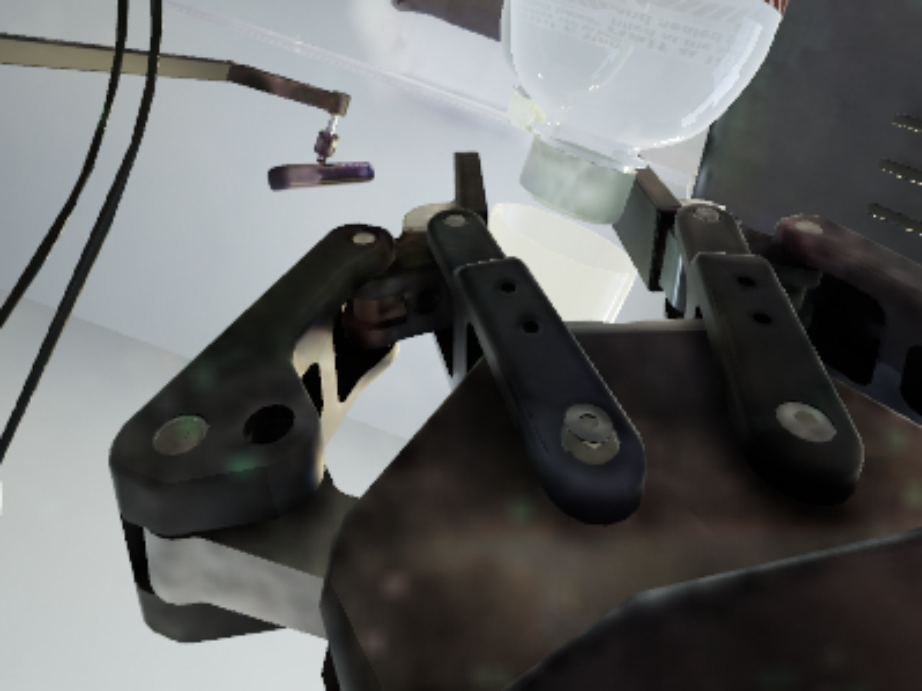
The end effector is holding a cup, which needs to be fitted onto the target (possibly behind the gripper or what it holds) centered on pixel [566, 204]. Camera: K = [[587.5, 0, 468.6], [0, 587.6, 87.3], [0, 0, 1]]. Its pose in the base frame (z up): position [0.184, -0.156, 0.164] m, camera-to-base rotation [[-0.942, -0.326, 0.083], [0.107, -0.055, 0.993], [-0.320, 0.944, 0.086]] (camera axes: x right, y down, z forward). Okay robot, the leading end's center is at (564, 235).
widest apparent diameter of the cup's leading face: 158 px
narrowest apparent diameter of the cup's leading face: 37 px
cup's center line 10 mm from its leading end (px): (550, 270)
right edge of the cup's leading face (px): (638, 267)
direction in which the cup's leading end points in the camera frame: [0.35, -0.93, -0.07]
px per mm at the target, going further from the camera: 0.8
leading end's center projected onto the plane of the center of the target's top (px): (574, 207)

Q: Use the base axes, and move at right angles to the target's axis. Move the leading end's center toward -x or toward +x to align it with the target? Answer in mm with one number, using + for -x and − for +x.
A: -2.0

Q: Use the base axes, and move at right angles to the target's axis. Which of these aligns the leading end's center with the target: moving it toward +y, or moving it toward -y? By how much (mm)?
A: Can't tell exactly from this view: probably between 1.0 mm -y and 9.0 mm +y. I'd look again from closer, or from another side.

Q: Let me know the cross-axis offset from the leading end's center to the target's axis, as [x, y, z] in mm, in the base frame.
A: [2.0, 0.6, 0.0]

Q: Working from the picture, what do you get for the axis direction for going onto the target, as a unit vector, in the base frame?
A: [0.00, 0.00, -1.00]

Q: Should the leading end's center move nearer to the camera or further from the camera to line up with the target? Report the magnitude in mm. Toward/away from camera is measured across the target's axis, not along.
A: Hard to tell from this view: somewhere between 7.0 mm nearer and 5.0 mm further. A closer look or another angle would help.

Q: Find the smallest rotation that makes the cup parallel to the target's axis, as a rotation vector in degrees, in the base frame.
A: [-1, -2, 0]
